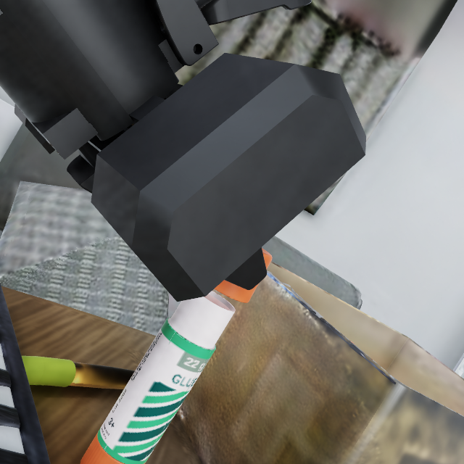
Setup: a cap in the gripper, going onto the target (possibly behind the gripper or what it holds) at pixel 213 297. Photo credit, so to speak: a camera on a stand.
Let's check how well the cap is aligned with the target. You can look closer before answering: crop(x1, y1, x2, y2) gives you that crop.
crop(170, 220, 270, 320)
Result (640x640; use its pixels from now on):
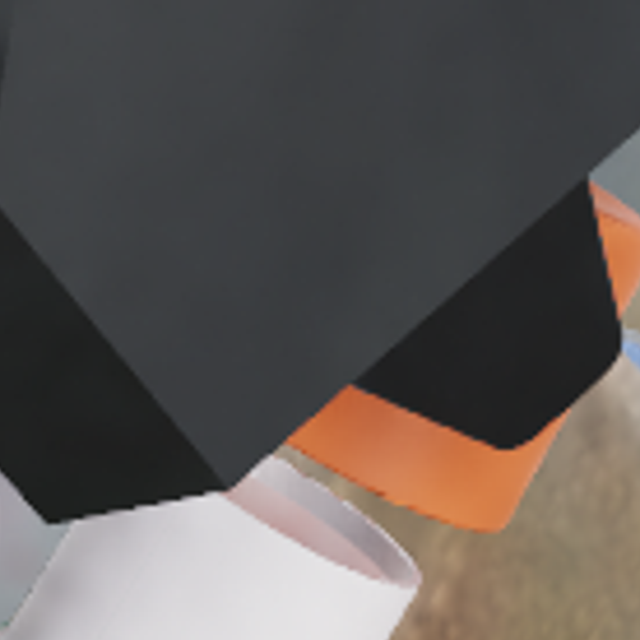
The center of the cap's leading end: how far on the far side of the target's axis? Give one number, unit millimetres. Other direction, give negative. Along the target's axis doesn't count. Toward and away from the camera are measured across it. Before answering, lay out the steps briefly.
Lower end at (342, 437), target at (282, 495)
Gap along the axis ≈ 5.6 mm
Pushed straight on, it lands at (300, 504)
Its miss has a component of 2.1 px away from the camera
Scale that way ≈ 2.8 px/mm
Offset = 2.1 / 2.8 = 0.8 mm
Answer: 0.8
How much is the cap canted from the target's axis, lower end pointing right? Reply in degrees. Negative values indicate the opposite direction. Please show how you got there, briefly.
Lower end at (342, 437)
10 mm back along its center line: (411, 313)
If it were straight, that would be at (416, 315)
The difference has a component of 5.6 px left
At about 14.4 px/mm, that's 5.6 / 14.4 = 0.4 mm
Its back end leans asin(0.4 / 10) = 2° that way, so its lower end points right
Answer: 2
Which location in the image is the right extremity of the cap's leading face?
(503, 528)
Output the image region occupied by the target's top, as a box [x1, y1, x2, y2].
[140, 406, 422, 587]
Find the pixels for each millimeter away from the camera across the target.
2.8
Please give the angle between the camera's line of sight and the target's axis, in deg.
79°
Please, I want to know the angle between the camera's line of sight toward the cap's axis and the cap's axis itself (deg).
80°
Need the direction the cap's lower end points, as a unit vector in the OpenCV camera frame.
[-0.48, 0.87, 0.08]
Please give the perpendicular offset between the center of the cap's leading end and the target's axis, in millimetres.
1.6 mm
